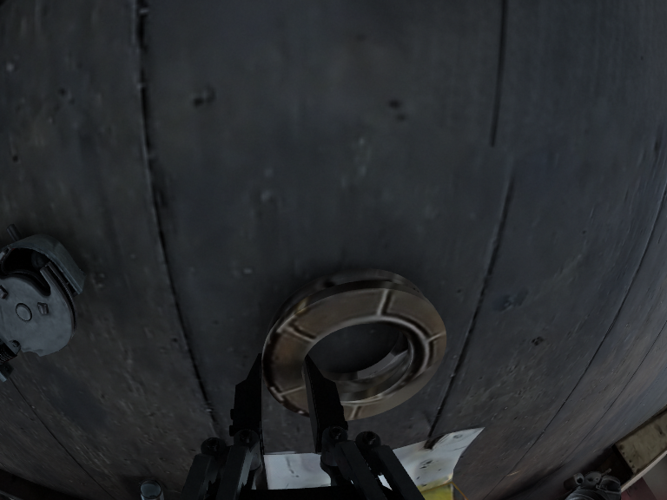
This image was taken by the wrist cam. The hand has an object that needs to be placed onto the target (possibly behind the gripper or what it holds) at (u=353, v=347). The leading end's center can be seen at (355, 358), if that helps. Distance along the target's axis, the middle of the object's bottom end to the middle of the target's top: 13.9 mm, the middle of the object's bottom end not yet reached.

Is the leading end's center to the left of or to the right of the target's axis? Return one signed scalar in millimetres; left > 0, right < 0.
+0.7
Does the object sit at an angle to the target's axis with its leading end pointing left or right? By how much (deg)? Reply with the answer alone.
0°
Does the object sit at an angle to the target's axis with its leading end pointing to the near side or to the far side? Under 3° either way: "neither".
neither
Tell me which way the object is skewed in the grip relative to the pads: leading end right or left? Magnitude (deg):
0°
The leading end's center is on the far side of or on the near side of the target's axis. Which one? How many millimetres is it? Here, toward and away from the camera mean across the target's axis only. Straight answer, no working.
5.8 mm to the near side
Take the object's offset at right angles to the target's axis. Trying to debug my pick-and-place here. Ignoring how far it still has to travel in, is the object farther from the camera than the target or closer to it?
Closer
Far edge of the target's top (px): (368, 395)
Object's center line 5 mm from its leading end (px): (357, 364)
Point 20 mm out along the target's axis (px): (361, 371)
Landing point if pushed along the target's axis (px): (350, 341)
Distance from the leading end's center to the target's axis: 5.8 mm
